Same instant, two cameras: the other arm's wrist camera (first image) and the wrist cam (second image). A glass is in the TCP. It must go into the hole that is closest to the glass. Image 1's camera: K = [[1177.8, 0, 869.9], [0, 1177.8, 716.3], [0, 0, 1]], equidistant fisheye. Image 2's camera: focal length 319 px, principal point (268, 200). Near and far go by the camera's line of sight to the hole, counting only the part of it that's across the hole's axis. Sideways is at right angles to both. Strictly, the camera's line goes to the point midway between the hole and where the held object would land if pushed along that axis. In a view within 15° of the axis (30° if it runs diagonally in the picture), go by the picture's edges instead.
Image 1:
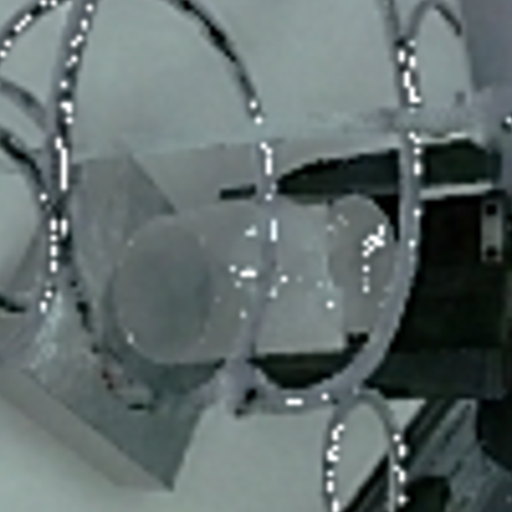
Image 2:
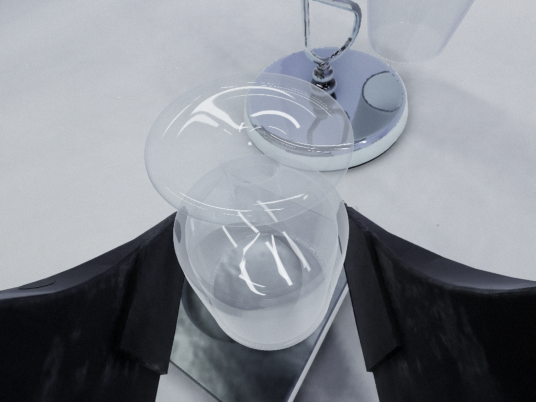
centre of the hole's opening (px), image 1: (148, 329)
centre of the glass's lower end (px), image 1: (167, 290)
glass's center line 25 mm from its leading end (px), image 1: (205, 284)
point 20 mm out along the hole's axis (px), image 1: (179, 328)
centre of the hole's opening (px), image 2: (240, 276)
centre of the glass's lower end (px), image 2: (269, 284)
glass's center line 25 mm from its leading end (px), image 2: (266, 265)
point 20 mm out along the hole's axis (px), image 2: (232, 263)
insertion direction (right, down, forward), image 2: [0.13, 0.53, 0.84]
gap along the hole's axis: 4.4 mm
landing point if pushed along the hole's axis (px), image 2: (270, 286)
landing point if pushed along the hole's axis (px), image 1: (161, 290)
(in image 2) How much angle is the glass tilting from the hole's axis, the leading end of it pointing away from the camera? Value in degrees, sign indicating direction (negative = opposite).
-1
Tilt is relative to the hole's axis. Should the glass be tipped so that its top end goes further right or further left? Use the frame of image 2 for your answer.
left
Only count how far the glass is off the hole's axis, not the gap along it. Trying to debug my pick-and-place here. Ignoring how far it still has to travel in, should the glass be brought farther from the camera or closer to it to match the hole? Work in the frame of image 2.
Farther
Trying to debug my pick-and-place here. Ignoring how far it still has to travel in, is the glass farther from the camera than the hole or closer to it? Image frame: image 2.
Closer
